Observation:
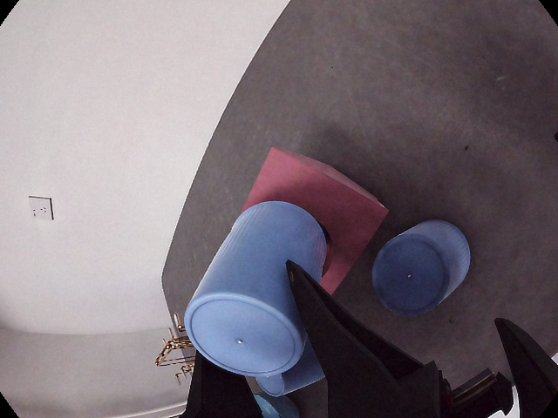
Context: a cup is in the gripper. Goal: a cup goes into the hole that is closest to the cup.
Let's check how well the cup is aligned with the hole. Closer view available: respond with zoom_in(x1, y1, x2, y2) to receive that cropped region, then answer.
zoom_in(140, 130, 400, 390)
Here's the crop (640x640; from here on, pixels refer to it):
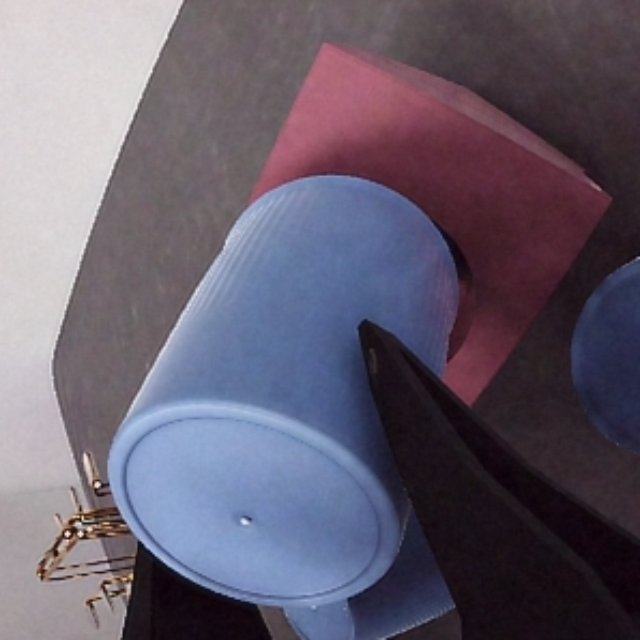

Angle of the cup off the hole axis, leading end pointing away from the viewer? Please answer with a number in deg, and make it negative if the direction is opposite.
1
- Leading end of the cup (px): (336, 293)
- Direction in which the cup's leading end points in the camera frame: [0.15, -0.24, 0.96]
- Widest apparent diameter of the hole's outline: 213 px
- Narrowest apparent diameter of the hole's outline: 190 px
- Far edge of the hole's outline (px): (337, 385)
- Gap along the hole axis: 28.2 mm
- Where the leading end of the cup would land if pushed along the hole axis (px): (348, 263)
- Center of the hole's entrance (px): (367, 302)

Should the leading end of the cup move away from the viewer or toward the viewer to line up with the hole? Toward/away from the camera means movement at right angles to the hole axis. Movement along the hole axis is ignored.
Away

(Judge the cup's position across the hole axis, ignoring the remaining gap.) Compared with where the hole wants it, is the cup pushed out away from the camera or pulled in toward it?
Pulled in
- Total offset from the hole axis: 18.1 mm
